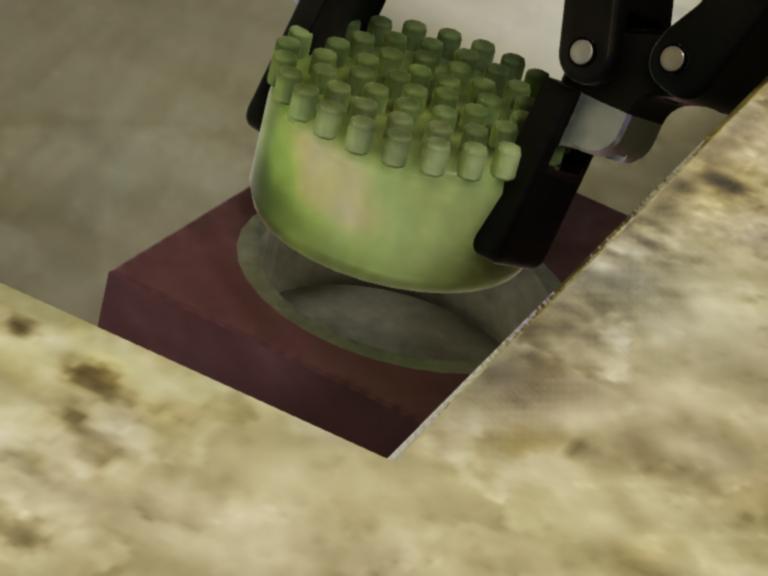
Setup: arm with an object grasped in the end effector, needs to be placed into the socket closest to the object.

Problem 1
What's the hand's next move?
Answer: Move the object 6 mm right and 2 mm to the near side. Then slide it straight in.
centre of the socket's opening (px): (406, 278)
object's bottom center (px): (389, 228)
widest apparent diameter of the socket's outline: 301 px
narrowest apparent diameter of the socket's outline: 142 px
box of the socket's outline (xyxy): [259, 203, 552, 361]
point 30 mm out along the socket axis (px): (440, 153)
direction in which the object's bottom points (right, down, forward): [-0.22, 0.86, 0.45]
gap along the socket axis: 9 mm
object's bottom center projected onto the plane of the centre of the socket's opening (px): (379, 266)
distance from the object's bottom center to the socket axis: 7 mm
